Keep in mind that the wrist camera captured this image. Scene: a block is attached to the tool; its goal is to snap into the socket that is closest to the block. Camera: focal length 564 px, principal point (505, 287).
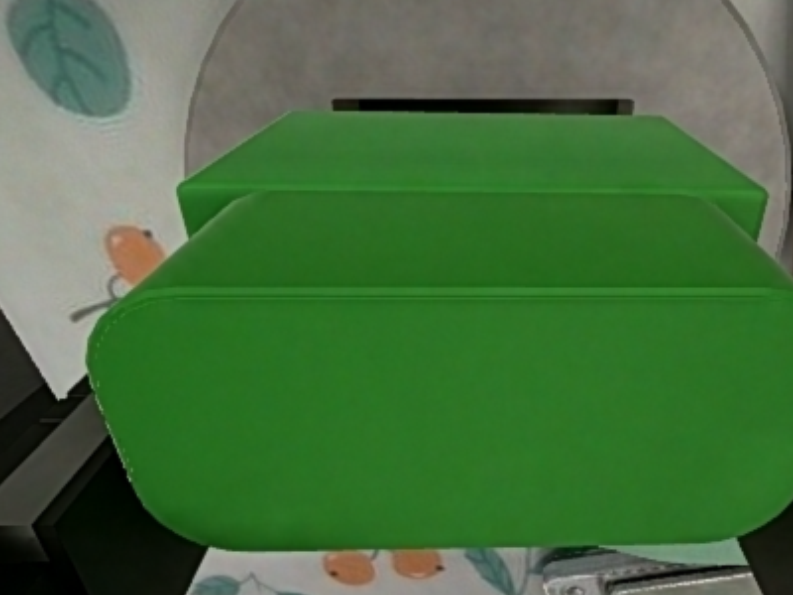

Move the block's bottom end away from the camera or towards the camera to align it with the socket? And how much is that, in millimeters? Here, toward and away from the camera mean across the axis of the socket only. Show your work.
Leading end at (479, 282), socket at (484, 240)
Gap along the axis ≈ 29.6 mm
Pushed straight in, it lands at (488, 225)
Its miss has a component of 15.0 px towards the camera
Scale that way ≈ 3.92 px/mm
Offset = 15.0 / 3.92 = 3.8 mm
Final answer: 3.8 mm away
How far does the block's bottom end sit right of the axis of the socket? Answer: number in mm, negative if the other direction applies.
0.3
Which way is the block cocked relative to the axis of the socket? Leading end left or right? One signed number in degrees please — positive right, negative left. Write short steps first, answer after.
Leading end at (479, 282)
50 mm back along its center line: (478, 491)
If it were straight, that would be at (448, 488)
The difference has a component of 30.1 px right
At about 9.02 px/mm, that's 30.1 / 9.02 = 3.3 mm
Its tail end leans asin(3.3 / 50) = 4° that way, so its leading end points left
Final answer: -4
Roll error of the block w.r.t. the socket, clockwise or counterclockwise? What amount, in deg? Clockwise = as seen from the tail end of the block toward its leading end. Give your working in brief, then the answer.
Across its leading end, its midline runs from (313, 282) to (641, 283)
Matched to the socket, that would run from (313, 286) to (642, 279)
So it's rolled about 1° clockwise
Final answer: 1 degree clockwise
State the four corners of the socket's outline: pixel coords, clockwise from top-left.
(331, 98), (634, 98), (609, 355), (366, 352)
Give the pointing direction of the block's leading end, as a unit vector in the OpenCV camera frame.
[-0.04, -0.47, 0.88]
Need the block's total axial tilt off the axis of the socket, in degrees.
4
